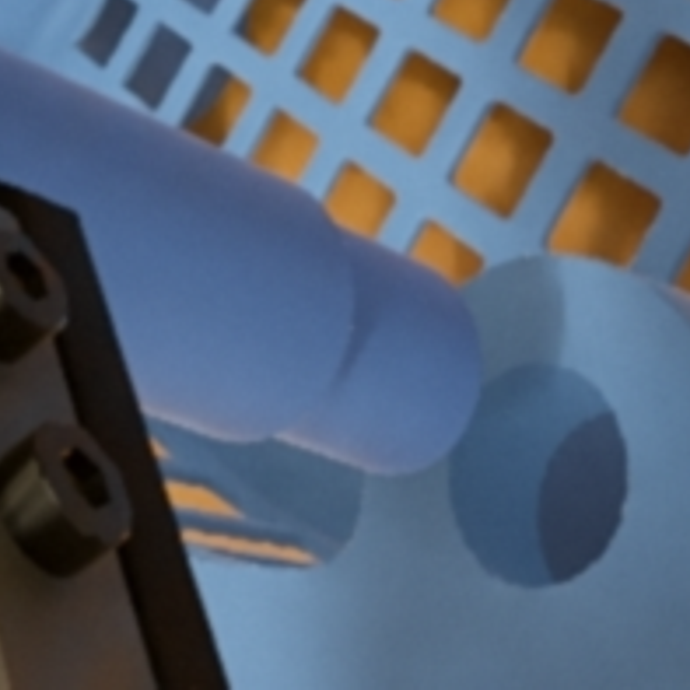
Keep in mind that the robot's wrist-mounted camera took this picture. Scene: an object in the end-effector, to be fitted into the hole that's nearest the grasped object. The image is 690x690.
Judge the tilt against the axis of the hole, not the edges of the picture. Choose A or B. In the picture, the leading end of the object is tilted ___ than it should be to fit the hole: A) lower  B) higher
B
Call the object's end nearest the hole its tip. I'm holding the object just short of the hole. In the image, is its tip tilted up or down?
Up
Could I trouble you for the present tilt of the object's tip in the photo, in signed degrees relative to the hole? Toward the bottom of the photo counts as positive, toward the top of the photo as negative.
-3°
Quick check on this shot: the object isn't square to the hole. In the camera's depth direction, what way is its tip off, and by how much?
Away from the camera, 8°
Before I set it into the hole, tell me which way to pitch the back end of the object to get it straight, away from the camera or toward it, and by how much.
Away from the camera by 8°
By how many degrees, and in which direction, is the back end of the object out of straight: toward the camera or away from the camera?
8°, toward the camera
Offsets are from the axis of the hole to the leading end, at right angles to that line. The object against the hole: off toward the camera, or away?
away
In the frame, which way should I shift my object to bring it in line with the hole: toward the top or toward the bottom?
bottom
